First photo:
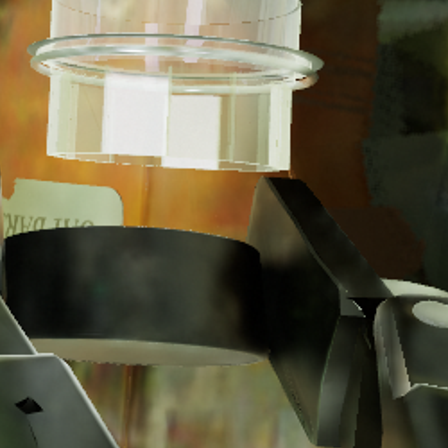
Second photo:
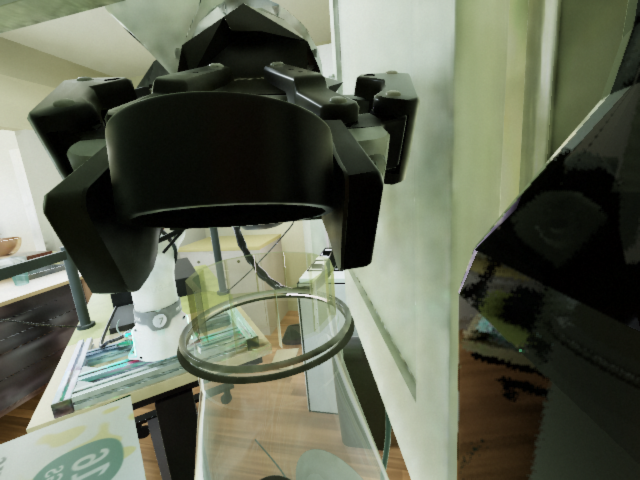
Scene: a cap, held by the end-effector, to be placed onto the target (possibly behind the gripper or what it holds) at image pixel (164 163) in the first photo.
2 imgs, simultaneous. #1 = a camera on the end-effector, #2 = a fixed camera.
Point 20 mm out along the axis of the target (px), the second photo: (251, 180)
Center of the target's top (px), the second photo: (262, 268)
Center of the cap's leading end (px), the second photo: (235, 220)
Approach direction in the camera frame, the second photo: [0.08, 0.98, 0.20]

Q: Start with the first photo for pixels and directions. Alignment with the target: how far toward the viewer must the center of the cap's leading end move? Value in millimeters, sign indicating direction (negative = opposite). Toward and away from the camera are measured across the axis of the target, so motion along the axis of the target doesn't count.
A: 9

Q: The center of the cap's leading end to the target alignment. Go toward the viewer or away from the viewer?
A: Toward

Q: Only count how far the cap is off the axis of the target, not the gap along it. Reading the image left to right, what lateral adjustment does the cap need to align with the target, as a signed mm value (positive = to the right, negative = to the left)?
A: +5 mm
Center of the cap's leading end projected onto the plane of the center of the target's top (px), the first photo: (130, 163)
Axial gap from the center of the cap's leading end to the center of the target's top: 13 mm

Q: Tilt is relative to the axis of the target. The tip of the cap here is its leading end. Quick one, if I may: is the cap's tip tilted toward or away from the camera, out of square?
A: Away

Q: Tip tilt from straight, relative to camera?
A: 11.4° away from the camera.
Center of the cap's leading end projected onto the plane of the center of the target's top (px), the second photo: (244, 282)
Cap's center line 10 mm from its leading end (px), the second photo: (232, 168)
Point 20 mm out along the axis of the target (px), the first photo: (156, 306)
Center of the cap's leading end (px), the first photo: (125, 249)
